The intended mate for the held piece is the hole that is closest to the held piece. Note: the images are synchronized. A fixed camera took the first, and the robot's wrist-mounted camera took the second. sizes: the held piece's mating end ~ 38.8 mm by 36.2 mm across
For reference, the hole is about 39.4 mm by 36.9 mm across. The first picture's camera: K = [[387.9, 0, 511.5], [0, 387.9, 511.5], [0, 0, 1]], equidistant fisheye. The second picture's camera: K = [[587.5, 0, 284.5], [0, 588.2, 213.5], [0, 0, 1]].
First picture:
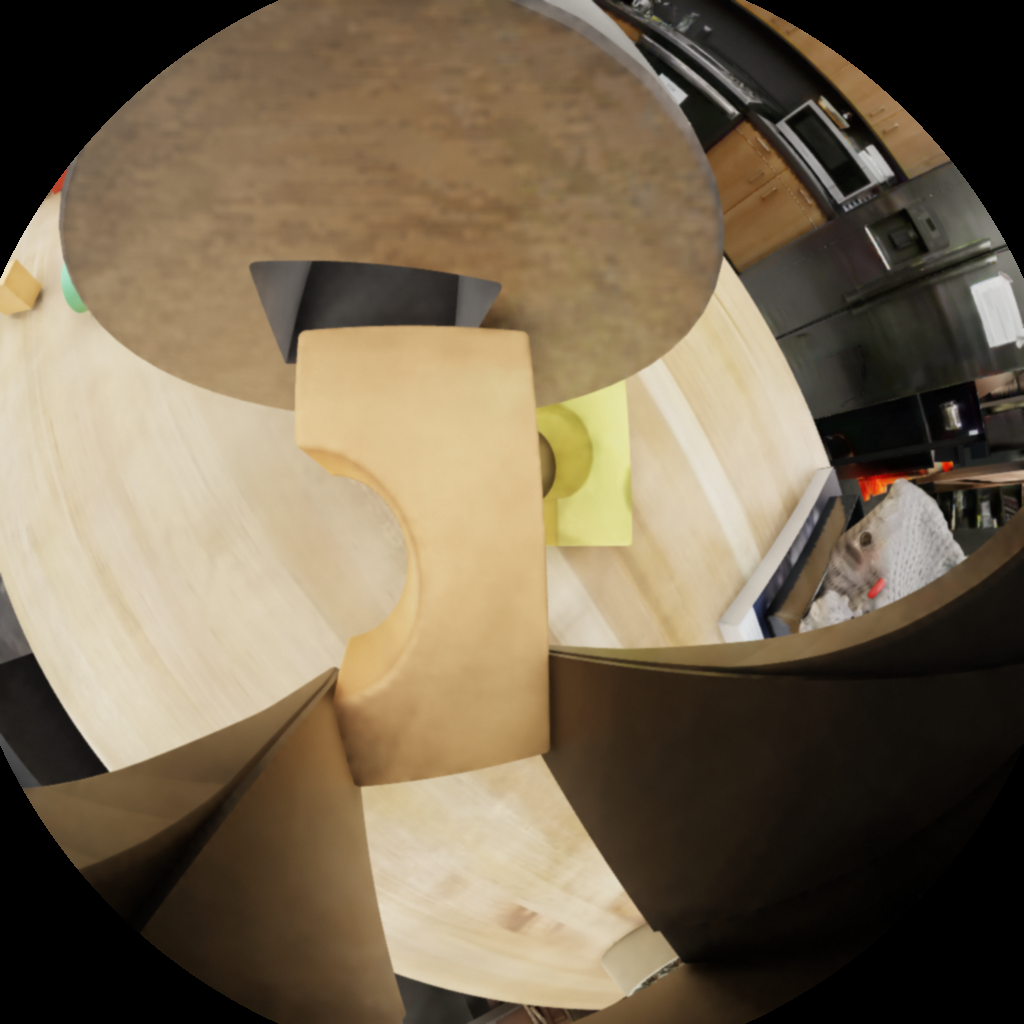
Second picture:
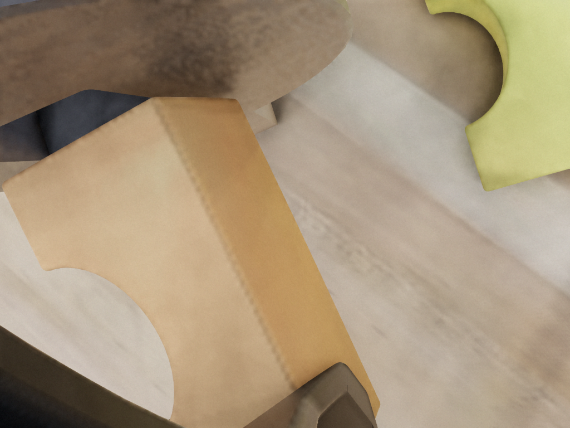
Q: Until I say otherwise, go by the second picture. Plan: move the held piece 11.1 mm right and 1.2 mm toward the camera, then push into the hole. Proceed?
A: No. That move goes the wrong way. Swing the held piece's back end 7° left, pivoting on its leading end. Roll it 2° clockwise, as seen from its back end. Shift the held piece 11.1 mm left and 1.2 mm toward the camera. Then slide it straight in.
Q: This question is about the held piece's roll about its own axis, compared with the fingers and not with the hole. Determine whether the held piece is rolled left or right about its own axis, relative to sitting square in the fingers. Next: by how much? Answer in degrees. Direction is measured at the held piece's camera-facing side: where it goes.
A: left, 3°
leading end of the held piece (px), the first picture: (409, 361)
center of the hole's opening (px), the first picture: (370, 326)
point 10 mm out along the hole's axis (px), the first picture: (363, 374)
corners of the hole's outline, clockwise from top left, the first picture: (246, 261), (505, 283), (452, 374), (285, 363)
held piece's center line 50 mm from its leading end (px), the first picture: (424, 612)
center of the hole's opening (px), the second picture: (65, 131)
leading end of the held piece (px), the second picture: (125, 133)
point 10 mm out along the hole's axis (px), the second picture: (80, 179)
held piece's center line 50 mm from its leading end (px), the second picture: (228, 351)
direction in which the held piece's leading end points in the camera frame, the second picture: [-0.42, -0.91, -0.06]
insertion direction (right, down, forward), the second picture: [-0.30, -0.95, -0.02]
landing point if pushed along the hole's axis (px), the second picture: (120, 118)
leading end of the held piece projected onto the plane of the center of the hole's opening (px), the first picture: (411, 347)
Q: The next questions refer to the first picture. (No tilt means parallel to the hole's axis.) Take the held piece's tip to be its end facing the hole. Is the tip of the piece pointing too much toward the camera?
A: Yes
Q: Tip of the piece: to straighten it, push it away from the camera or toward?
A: Away
